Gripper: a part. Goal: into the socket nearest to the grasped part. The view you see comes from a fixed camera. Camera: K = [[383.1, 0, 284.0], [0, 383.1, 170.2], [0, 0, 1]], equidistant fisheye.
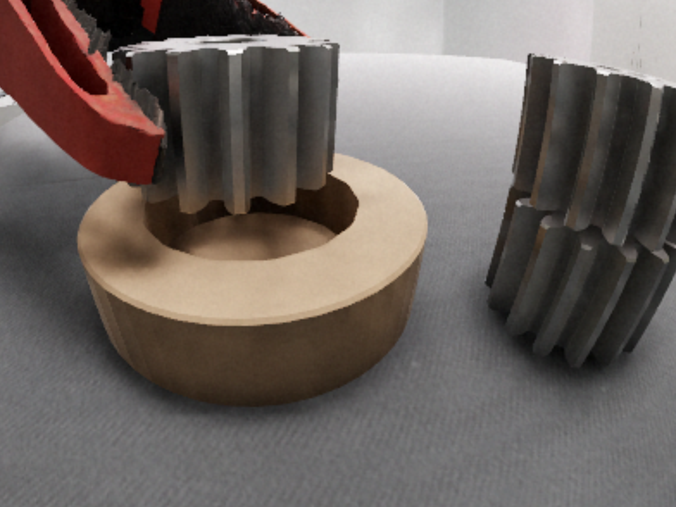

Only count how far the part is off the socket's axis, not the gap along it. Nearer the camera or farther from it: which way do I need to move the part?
Nearer the camera.
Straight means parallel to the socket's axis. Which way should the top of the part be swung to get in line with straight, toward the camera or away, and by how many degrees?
Away from the camera, 2°
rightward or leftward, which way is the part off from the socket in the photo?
leftward
